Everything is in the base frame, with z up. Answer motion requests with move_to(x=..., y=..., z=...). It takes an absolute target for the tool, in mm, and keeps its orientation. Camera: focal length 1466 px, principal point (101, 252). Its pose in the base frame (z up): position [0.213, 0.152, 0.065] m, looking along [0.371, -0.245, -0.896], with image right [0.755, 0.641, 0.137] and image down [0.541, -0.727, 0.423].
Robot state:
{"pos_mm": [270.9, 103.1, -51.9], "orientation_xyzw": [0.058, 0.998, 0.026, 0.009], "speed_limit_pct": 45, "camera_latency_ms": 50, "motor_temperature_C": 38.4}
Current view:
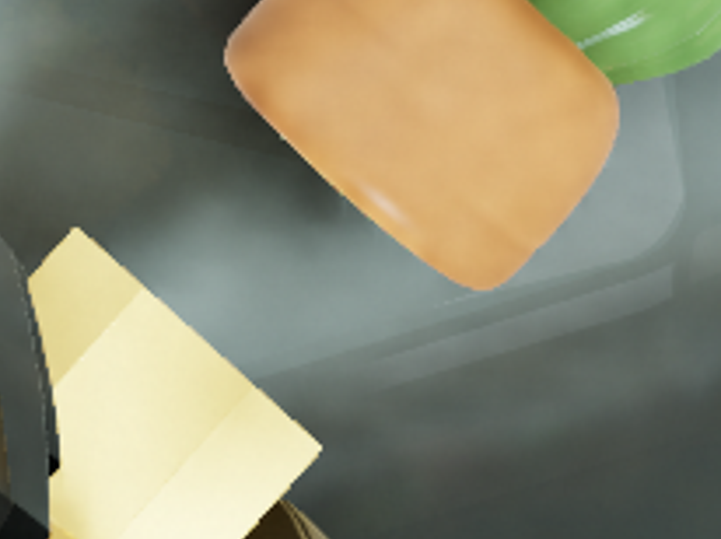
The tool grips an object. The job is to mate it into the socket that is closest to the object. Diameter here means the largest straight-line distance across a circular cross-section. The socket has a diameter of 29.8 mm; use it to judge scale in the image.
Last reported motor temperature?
38.4 C
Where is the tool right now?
[270.9, 103.1, -51.9]
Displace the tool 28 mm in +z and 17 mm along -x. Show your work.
Now at [270.9, 103.1, -51.9]
Move by [-17.0, 0.0, 28.0]
x: 270.9 - 17.0 = 253.9
y: 103.1 + 0.0 = 103.1
z: -51.9 + 28.0 = -23.9
Answer: move_to(x=253.9, y=103.1, z=-23.9)
